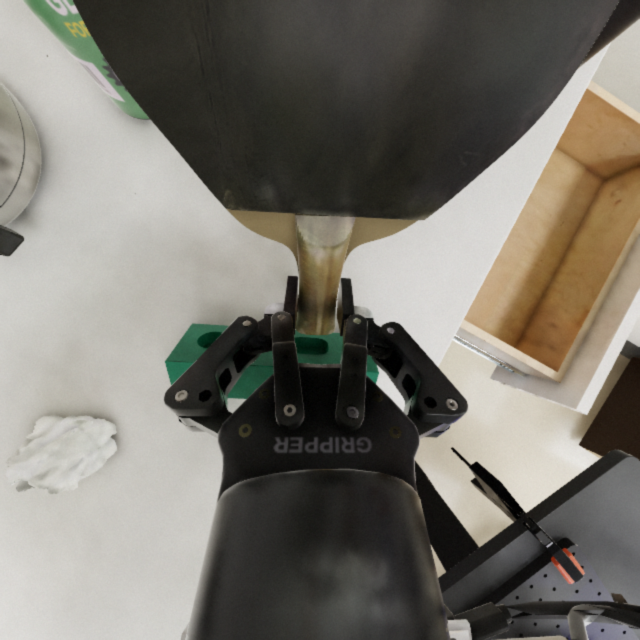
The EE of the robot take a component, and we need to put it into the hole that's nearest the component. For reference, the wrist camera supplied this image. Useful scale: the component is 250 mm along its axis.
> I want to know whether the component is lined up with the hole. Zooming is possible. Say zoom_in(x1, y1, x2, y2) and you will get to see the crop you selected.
zoom_in(230, 150, 470, 390)
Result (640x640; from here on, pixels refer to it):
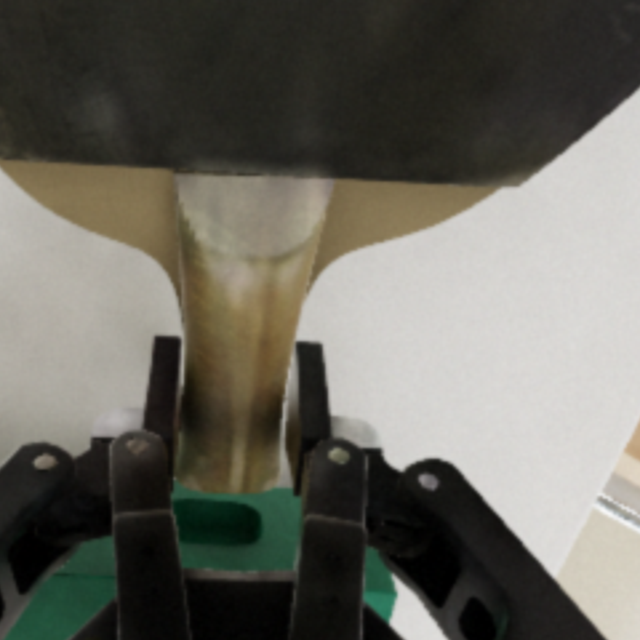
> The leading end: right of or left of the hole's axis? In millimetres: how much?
3.3 mm right
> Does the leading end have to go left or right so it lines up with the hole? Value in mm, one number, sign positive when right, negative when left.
-3.3
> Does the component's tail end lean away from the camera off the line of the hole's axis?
No
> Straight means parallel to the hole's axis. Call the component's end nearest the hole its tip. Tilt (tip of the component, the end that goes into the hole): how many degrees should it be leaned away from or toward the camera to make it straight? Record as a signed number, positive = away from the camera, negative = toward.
-23°
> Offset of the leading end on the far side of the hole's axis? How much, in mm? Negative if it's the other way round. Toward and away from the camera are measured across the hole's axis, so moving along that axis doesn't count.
0.6
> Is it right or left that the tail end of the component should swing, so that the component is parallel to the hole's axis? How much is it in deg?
0°
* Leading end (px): [225, 466]
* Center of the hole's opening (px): [208, 521]
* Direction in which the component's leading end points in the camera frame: [-0.08, 0.58, 0.81]
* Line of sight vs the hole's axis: 53°
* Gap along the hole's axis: 20.7 mm
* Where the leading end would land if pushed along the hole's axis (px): [219, 521]
